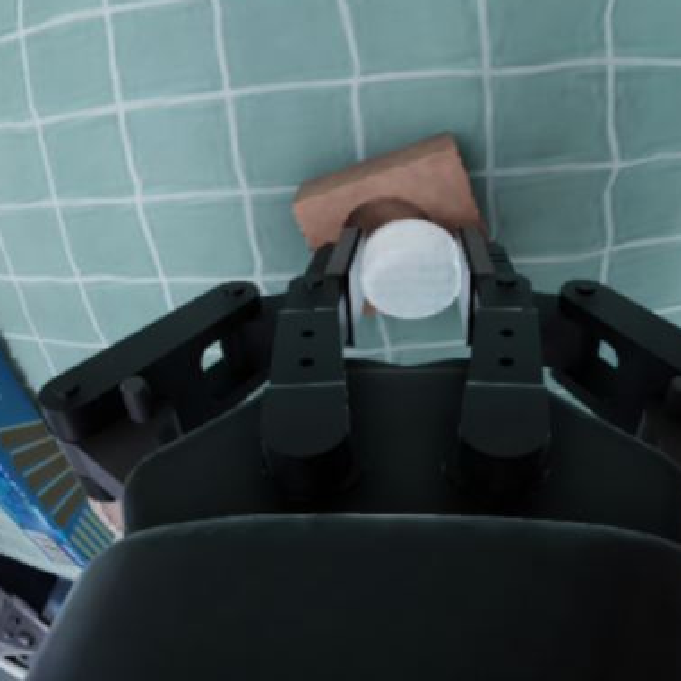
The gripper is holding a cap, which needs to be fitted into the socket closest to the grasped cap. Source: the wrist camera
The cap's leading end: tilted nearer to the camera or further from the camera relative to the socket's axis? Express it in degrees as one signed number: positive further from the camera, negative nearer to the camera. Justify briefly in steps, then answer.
Leading end at (410, 256)
10 mm back along its center line: (410, 278)
If it were straight, that would be at (411, 272)
The difference has a component of 6.5 px further from the camera
At about 2.86 px/mm, that's 6.5 / 2.86 = 2.3 mm
Its tail end leans asin(2.3 / 10) = 13° that way, so its leading end points nearer to the camera
Answer: -13
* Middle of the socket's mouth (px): (388, 241)
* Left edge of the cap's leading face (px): (362, 256)
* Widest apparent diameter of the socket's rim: 96 px
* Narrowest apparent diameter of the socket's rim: 86 px
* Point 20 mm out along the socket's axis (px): (387, 270)
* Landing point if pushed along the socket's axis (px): (409, 241)
